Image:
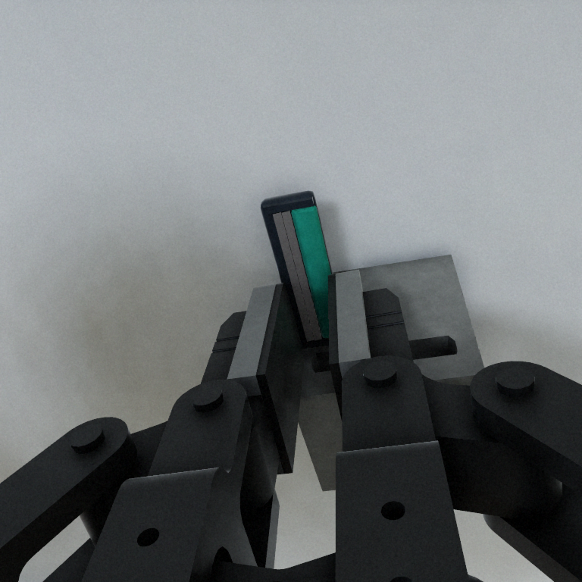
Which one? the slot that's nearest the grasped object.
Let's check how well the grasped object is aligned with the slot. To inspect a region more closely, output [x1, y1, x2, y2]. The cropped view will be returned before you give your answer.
[210, 160, 430, 380]
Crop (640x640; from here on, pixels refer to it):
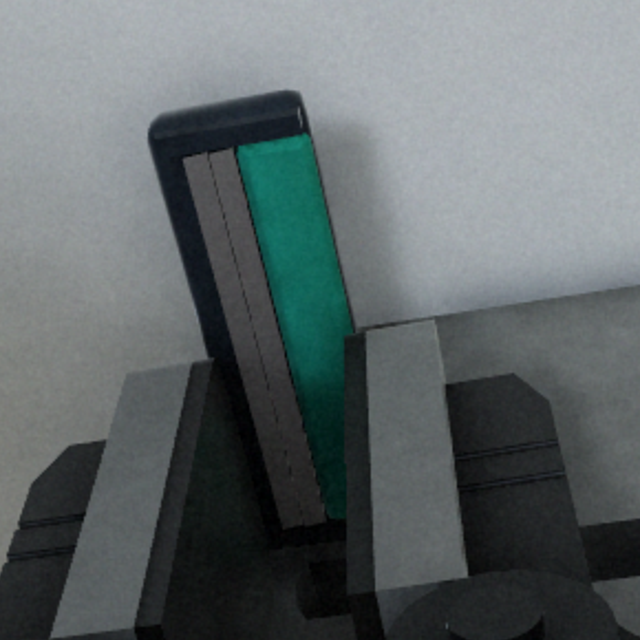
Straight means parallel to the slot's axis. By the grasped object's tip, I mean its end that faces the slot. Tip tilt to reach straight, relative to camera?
10.0° away from the camera.
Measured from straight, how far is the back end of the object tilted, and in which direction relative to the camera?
10.0°, away from the camera
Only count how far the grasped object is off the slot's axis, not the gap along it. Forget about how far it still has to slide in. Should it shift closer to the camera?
Yes
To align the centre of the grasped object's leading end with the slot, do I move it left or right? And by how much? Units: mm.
right, 2.0 mm
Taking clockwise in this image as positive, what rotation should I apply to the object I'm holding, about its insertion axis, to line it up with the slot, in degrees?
-1.9°
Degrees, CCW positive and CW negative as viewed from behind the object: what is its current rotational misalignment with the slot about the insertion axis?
-1.9°
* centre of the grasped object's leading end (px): (328, 526)
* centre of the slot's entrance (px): (368, 583)
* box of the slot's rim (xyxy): [295, 548, 443, 618]
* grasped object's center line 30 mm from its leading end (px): (250, 215)
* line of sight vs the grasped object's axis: 49.3°
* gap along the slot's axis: 4.2 mm
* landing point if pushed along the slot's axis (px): (336, 557)
